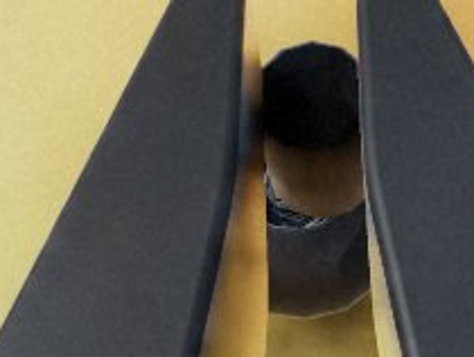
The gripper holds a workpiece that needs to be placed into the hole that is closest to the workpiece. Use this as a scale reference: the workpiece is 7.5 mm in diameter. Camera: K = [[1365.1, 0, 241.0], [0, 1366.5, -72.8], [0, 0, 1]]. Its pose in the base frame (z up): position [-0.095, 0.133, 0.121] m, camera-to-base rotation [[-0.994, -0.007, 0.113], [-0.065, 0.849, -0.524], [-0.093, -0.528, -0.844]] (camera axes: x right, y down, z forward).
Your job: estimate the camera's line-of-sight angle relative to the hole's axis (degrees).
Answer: 22°

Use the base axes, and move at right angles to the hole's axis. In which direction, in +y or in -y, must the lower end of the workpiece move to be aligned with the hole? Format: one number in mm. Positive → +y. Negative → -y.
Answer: -3.1

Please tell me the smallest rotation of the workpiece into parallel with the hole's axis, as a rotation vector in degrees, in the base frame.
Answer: [1, -1, 0]

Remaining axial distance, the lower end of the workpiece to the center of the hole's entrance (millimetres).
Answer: 8.2 mm

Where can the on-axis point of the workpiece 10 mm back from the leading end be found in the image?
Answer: (314, 110)

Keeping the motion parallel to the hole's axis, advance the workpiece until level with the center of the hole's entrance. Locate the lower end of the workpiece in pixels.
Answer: (327, 209)

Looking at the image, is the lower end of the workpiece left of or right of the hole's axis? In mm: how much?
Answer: Right, 2.2 mm

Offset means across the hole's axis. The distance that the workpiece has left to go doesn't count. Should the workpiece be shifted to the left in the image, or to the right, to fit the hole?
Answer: It should be shifted to the left.

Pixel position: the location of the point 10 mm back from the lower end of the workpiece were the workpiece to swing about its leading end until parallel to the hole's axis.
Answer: (316, 108)

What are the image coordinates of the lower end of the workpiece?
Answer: (323, 168)

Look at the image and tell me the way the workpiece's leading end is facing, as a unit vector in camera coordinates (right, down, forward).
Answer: [0.10, 0.52, 0.85]

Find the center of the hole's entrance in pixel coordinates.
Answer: (293, 169)

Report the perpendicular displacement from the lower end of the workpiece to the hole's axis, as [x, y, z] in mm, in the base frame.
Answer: [2.7, -3.1, 0.0]

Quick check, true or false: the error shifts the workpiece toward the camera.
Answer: True

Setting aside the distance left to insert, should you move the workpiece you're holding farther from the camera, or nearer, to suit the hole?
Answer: Farther

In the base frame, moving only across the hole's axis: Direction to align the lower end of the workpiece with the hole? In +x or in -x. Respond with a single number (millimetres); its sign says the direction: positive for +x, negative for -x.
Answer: +2.7

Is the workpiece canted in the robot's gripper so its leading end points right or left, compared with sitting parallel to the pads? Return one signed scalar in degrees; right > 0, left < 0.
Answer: 0
